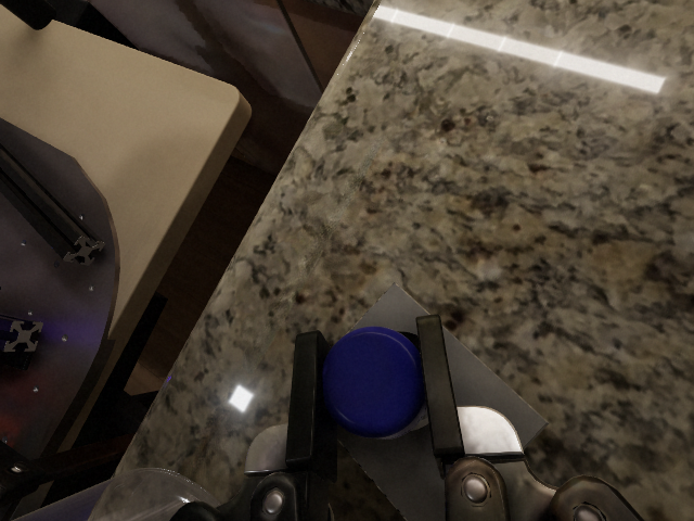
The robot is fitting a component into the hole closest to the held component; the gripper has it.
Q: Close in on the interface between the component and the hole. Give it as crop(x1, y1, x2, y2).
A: crop(310, 280, 540, 510)
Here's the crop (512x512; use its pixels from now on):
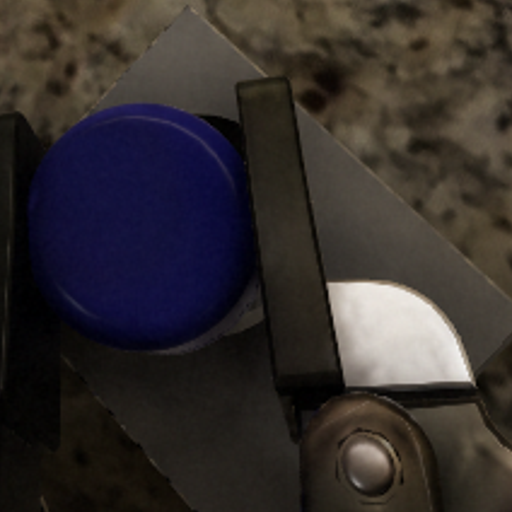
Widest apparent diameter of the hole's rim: 227 px
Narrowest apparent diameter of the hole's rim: 212 px

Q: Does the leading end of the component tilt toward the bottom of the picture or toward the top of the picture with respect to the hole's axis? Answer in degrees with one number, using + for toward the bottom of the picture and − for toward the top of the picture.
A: 14

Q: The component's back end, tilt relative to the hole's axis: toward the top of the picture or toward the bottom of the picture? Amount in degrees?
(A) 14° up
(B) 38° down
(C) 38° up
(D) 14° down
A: A
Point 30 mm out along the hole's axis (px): x=168, y=247

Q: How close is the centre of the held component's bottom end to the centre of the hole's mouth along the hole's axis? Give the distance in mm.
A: Unclear from nearly end-on: probably 0 to 13 mm. A look from the side would settle it.

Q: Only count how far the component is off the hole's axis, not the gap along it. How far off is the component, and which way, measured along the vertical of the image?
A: 2 mm toward the bottom

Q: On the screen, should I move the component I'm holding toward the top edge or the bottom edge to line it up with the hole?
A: top

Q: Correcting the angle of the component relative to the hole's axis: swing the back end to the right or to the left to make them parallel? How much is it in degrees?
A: 0°
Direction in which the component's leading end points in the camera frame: [0.24, 0.44, 0.87]
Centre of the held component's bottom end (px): x=161, y=241
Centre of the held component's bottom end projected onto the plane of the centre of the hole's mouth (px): x=168, y=235
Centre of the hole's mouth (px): x=196, y=222
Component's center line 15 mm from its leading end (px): x=143, y=224
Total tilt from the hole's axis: 14°
